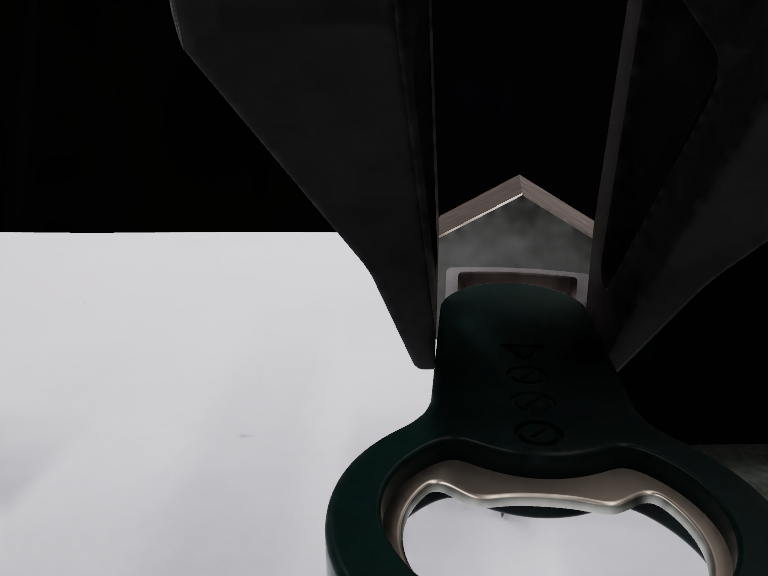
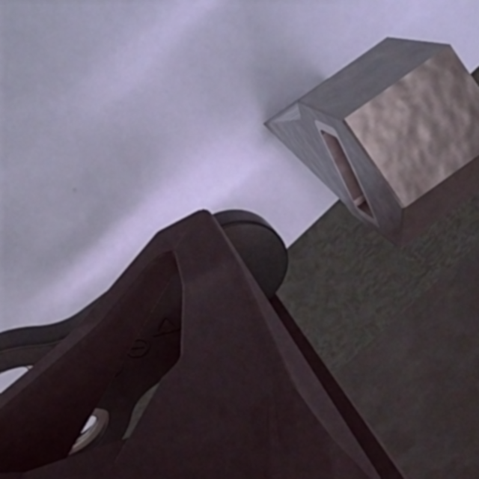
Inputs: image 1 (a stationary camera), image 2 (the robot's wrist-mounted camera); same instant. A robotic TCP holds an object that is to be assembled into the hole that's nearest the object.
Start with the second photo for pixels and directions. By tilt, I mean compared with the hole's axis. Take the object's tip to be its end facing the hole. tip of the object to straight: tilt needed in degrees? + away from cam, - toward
+2.9°
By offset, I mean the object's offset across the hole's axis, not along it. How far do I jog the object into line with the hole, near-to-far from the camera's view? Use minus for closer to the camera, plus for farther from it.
+5.6 mm
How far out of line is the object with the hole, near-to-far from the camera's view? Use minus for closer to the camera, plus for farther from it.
-5.6 mm
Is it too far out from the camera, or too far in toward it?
Too far in toward the camera, 5.6 mm.
